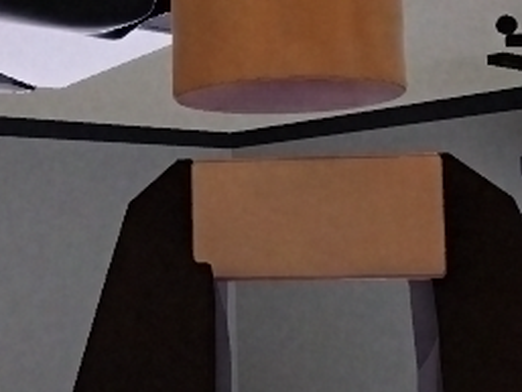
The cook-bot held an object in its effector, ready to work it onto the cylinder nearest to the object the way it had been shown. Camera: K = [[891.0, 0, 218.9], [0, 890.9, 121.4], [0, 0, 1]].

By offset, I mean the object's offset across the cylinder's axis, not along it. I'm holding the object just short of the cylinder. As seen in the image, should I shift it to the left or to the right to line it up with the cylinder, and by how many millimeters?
To the left, 3 mm
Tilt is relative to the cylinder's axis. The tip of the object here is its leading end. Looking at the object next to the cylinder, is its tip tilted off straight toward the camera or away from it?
Its tip is tilted off away from the camera.
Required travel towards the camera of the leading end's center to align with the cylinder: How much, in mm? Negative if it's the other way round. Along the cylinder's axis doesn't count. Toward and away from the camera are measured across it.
11
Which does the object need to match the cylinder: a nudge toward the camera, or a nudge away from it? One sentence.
It needs a nudge toward the camera.
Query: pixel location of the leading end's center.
[314, 169]
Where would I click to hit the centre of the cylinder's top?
[289, 99]
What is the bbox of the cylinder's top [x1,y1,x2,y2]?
[172, 79, 406, 115]
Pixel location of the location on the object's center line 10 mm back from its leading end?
[317, 243]
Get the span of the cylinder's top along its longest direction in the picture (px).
234 px
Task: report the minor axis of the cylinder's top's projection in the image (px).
35 px
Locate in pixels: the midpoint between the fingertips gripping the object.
[314, 196]
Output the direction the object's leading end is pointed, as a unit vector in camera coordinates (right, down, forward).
[-0.01, -0.99, 0.17]
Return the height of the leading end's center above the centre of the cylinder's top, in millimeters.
8 mm
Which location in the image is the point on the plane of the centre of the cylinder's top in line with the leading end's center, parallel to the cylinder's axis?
[312, 110]
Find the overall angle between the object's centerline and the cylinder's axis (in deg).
3°
